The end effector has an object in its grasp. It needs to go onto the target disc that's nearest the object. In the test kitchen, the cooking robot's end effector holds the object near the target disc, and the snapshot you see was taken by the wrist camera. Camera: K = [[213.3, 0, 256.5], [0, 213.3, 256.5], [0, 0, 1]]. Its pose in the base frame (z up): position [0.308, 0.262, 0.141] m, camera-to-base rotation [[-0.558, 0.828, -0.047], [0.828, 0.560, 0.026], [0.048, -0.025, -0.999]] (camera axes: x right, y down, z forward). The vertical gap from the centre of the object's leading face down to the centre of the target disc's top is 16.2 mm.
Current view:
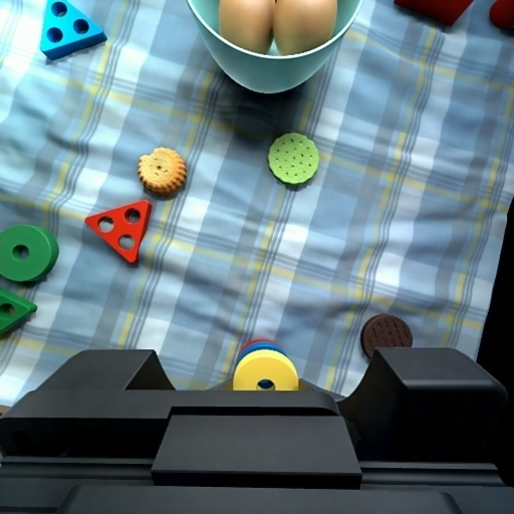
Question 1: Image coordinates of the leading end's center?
(265, 380)
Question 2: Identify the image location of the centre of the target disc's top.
(263, 374)
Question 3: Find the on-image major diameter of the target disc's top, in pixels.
59
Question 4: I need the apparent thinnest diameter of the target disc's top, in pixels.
56
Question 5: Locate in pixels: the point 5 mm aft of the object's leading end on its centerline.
(265, 385)
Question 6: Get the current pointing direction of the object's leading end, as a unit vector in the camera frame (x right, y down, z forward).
[0.03, -0.08, 1.00]
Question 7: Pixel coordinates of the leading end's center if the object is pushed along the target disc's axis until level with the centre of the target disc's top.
(263, 368)
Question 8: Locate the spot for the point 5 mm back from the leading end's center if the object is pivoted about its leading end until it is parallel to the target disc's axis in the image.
(266, 384)
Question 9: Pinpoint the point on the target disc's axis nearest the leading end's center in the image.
(265, 386)
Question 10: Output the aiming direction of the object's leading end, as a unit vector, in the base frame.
[-0.13, 0.01, -0.99]
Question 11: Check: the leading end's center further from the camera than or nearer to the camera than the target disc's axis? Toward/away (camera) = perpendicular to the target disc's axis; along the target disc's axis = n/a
nearer
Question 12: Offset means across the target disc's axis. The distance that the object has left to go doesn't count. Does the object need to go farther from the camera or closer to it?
Farther from the camera, by 4.4 mm.
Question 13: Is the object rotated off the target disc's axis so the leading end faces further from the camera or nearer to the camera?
nearer
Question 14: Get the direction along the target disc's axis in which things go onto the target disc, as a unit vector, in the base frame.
[0.00, 0.00, -1.00]
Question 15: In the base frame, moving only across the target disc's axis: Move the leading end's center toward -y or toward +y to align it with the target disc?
+y
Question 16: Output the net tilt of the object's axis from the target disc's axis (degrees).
7
